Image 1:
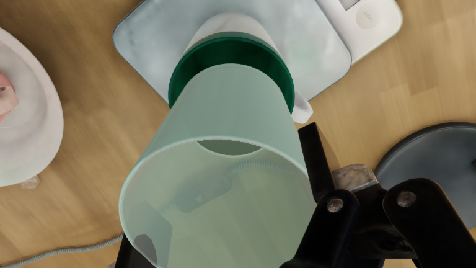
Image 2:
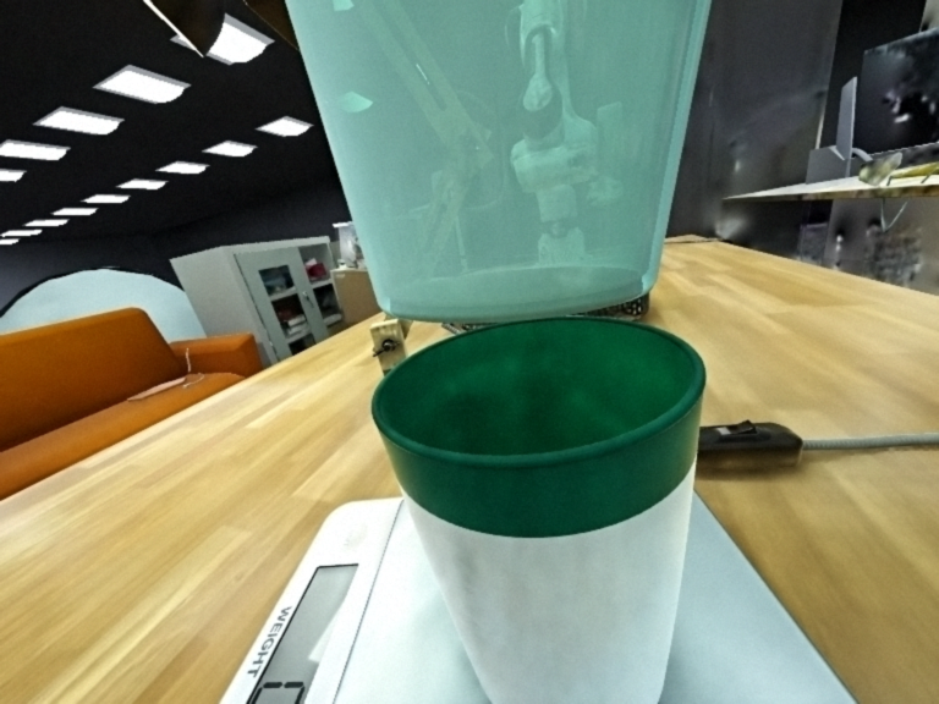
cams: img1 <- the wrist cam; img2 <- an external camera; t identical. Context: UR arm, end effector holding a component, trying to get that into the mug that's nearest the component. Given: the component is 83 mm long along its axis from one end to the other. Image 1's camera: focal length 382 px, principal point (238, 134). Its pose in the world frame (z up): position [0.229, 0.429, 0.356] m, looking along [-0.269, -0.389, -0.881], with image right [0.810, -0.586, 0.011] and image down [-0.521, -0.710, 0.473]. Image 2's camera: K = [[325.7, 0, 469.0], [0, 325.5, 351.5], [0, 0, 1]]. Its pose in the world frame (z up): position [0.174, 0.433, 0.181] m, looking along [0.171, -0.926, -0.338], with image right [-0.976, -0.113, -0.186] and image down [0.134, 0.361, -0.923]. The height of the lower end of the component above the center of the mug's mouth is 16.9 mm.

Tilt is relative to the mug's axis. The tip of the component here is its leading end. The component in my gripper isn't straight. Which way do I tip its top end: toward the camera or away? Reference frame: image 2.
Toward the camera.

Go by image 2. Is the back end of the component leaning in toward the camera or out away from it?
away

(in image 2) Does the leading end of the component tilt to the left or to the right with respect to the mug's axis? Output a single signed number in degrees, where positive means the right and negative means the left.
-5

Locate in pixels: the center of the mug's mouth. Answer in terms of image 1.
(231, 100)

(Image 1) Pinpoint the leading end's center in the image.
(232, 112)

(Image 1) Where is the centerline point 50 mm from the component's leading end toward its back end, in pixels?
(227, 169)

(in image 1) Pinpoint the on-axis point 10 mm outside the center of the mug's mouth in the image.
(231, 107)

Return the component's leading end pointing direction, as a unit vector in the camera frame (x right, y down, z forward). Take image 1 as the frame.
[0.03, -0.54, 0.84]

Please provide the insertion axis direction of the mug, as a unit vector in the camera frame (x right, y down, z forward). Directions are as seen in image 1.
[-0.01, -0.47, 0.88]

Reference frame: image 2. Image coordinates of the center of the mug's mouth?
(521, 360)

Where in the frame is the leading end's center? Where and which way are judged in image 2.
(509, 293)

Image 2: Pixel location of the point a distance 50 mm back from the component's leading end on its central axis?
(492, 20)

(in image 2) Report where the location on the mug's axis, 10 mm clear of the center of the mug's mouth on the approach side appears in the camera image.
(515, 322)

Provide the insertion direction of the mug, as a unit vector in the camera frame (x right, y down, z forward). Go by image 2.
[0.19, 0.92, 0.34]

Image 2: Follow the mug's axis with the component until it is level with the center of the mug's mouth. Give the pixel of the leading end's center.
(519, 360)

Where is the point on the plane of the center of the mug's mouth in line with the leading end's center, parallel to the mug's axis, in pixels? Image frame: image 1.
(232, 100)

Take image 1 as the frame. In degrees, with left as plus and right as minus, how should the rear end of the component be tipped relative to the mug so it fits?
-3°

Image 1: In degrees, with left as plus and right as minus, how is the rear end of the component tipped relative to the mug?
+3°
